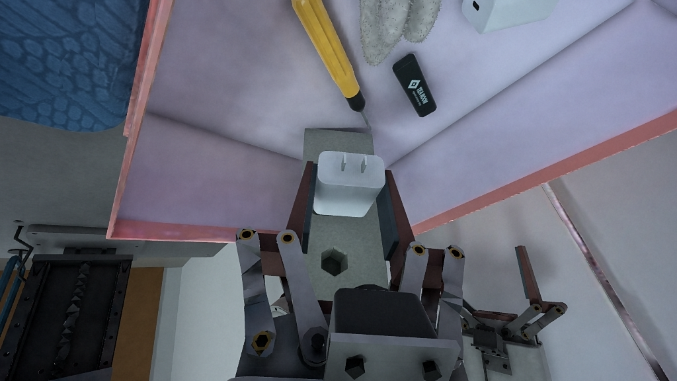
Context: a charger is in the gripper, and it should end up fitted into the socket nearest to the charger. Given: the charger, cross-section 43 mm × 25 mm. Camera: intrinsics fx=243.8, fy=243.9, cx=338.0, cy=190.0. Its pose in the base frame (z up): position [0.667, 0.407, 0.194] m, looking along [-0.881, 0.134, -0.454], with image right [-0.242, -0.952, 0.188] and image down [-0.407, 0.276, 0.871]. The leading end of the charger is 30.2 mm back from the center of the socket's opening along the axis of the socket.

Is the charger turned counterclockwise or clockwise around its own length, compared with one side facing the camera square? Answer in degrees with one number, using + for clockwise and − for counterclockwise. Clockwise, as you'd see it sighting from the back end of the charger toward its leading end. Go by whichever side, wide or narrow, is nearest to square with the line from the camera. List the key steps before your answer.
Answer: Across its leading end, its midline runs from (313, 200) to (366, 204)
Square to the camera, that would run from (315, 193) to (365, 210)
So it's rolled about 17° counterclockwise
Answer: -17
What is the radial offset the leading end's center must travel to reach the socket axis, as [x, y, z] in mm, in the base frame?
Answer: [-0.5, -1.3, -13.5]
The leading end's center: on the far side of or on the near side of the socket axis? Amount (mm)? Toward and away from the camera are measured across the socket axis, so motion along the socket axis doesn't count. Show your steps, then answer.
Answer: Leading end at (340, 202), socket at (334, 203)
Gap along the axis ≈ 30.2 mm
Pushed straight in, it lands at (335, 216)
Its miss has a component of 12.2 px to the near side
Scale that way ≈ 0.97 px/mm
Offset = 12.2 / 0.97 = 12.6 mm
Answer: near side, 12.6 mm
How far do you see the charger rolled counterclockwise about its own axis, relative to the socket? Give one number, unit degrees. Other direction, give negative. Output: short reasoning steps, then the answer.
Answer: Across its leading end, its midline runs from (313, 200) to (366, 204)
Matched to the socket, that would run from (313, 200) to (365, 203)
So it's rolled about 2° clockwise
Answer: -2
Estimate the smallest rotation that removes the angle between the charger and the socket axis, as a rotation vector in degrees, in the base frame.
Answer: [0, 1, -1]
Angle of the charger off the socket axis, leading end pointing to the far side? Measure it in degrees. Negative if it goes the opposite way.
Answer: 1
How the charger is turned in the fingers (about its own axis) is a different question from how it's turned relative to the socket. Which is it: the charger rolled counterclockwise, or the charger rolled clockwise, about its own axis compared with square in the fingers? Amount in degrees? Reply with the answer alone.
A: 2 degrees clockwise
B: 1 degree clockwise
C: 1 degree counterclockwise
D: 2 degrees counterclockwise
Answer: D
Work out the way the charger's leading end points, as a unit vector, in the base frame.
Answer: [-0.92, 0.38, -0.02]
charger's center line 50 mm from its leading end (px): (351, 169)
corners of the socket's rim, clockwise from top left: (311, 190), (355, 192), (357, 216), (310, 214)
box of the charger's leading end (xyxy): [312, 186, 366, 218]
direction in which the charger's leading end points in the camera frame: [-0.14, 0.46, 0.88]
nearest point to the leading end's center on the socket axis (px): (338, 187)
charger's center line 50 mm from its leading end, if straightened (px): (352, 167)
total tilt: 1 degree
